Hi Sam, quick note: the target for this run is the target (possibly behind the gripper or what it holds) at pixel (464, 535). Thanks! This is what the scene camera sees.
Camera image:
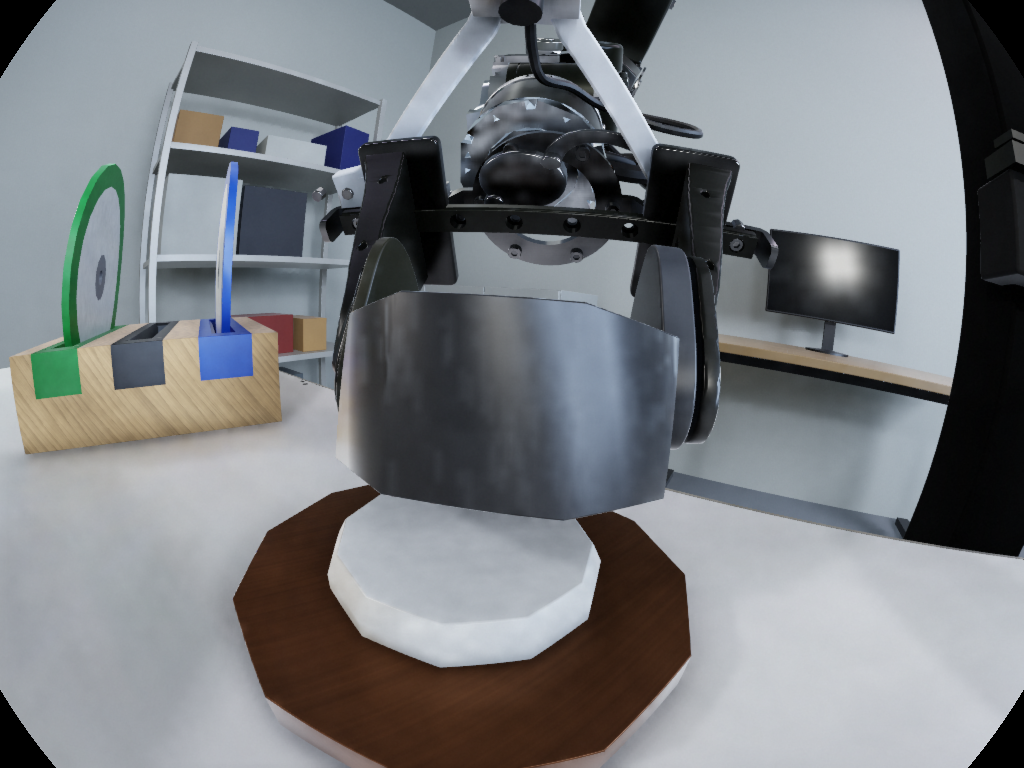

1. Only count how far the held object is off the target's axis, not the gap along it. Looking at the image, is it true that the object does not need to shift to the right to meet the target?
Yes

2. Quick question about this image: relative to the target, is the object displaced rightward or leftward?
It's displaced rightward.

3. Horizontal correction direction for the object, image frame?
left

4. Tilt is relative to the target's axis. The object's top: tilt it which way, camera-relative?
Toward the camera.

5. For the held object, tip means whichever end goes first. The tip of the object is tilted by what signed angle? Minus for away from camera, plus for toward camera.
+13°

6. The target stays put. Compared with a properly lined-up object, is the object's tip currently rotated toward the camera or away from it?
The tip is rotated 13° toward the camera.

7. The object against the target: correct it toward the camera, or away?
toward the camera

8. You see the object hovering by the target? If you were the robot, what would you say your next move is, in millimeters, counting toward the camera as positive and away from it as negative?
+12.3 mm

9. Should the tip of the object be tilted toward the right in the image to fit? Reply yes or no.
yes

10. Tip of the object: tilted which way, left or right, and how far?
3° to the left

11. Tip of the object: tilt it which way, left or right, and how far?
3° to the right
